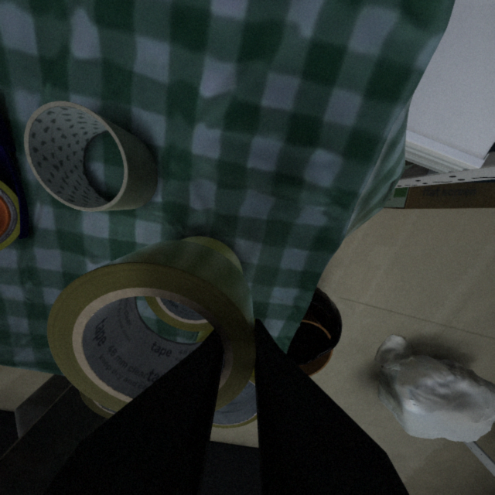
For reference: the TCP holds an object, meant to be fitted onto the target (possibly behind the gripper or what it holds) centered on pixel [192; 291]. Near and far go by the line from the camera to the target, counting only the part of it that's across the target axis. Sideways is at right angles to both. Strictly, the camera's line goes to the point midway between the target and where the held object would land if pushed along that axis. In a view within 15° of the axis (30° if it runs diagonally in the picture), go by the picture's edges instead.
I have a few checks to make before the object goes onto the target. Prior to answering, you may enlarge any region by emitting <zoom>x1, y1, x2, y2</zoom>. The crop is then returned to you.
<zoom>60, 130, 320, 390</zoom>
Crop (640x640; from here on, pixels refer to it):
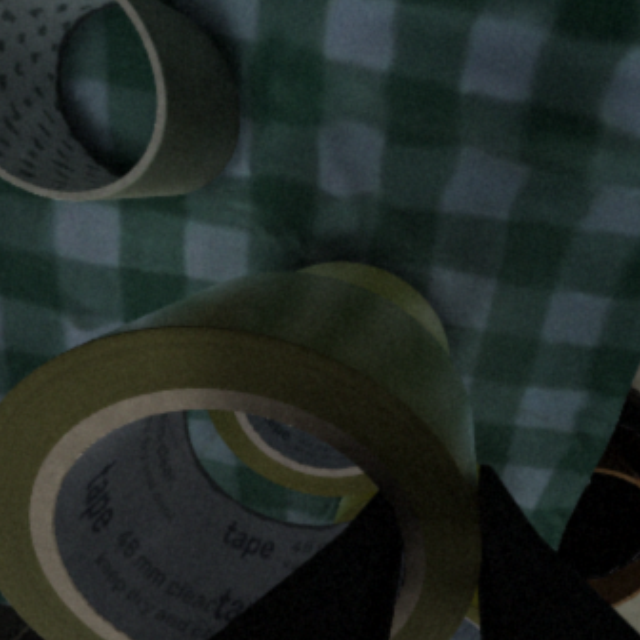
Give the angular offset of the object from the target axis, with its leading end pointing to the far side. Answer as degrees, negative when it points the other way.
0.0
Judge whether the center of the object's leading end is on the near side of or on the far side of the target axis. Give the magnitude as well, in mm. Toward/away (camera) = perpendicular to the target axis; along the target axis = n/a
18.7 mm to the near side
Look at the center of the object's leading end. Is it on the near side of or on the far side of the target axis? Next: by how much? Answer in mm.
18.7 mm to the near side
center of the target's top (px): [326, 399]
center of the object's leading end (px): [306, 432]
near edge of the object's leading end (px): [387, 297]
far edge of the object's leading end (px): [241, 543]
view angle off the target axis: 36.5°
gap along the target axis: 45.1 mm
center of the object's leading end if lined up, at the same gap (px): [282, 472]
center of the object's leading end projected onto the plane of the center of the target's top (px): [345, 367]
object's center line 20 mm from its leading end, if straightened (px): [279, 478]
